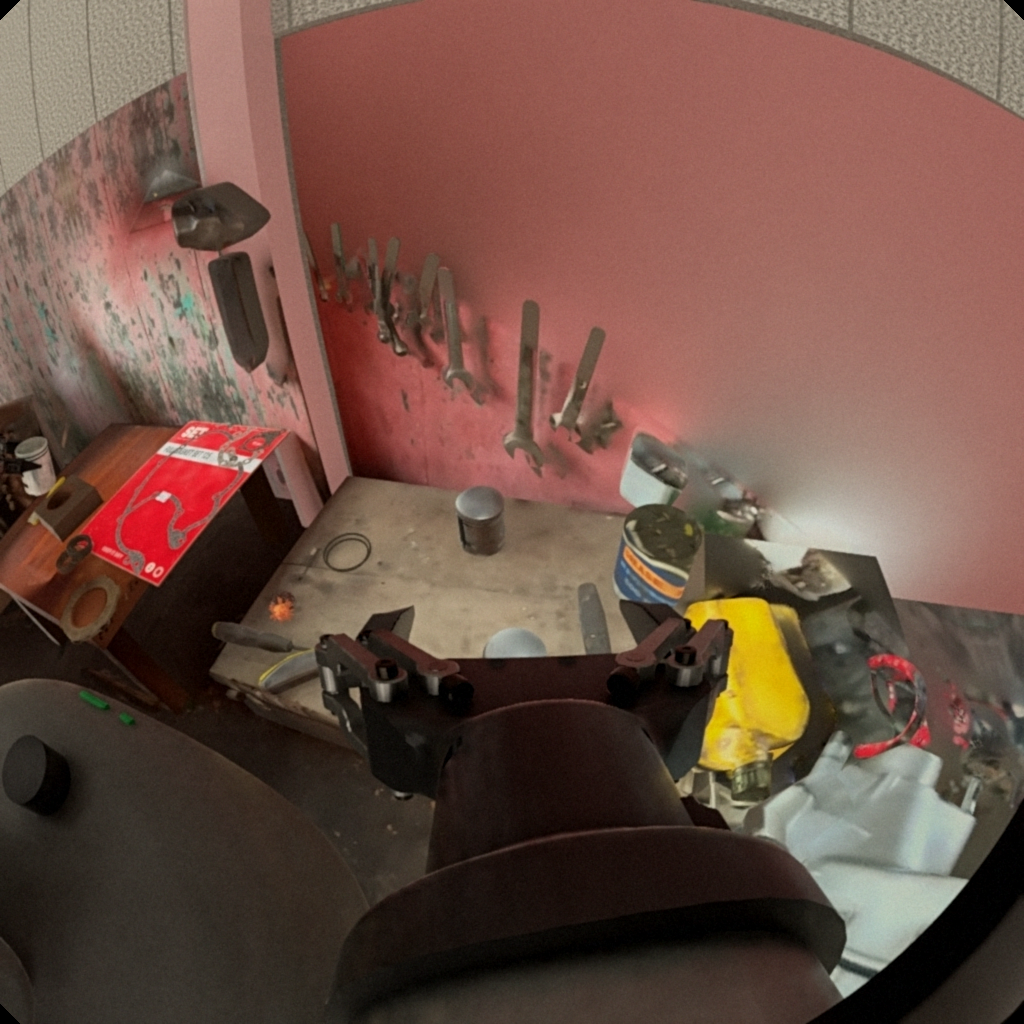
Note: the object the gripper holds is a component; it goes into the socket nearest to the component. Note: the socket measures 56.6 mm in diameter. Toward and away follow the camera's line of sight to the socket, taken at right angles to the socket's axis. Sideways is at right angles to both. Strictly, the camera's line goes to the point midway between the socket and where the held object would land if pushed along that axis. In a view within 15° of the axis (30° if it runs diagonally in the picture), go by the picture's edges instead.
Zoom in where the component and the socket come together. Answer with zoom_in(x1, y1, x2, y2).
zoom_in(0, 440, 110, 550)
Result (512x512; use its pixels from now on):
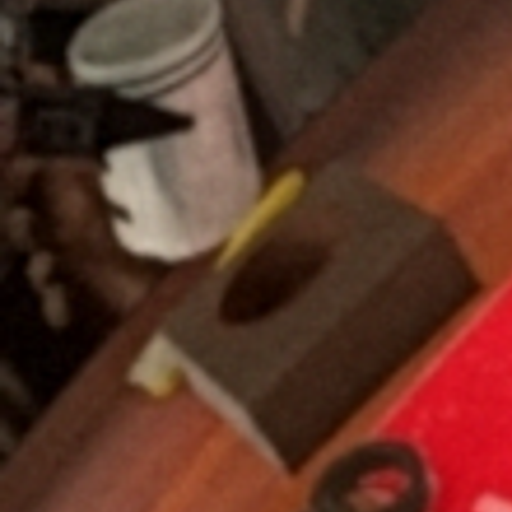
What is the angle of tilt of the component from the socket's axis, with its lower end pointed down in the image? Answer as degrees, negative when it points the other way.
16
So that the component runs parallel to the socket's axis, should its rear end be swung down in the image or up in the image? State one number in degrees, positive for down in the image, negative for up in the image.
16
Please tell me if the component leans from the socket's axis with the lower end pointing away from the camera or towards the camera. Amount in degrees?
8° away
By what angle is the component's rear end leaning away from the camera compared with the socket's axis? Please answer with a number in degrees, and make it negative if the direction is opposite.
-8
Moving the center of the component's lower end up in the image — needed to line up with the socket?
yes
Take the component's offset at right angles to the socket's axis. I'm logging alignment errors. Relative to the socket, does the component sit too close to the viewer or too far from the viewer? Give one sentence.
It sits too far from the viewer.
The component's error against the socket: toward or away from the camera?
Away
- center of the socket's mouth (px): (279, 268)
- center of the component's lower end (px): (190, 212)
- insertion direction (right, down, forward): [0.01, 0.73, 0.68]
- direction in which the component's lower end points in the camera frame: [-0.23, 0.81, 0.53]
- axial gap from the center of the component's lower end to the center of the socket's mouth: 32.1 mm
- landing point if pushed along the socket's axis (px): (236, 285)
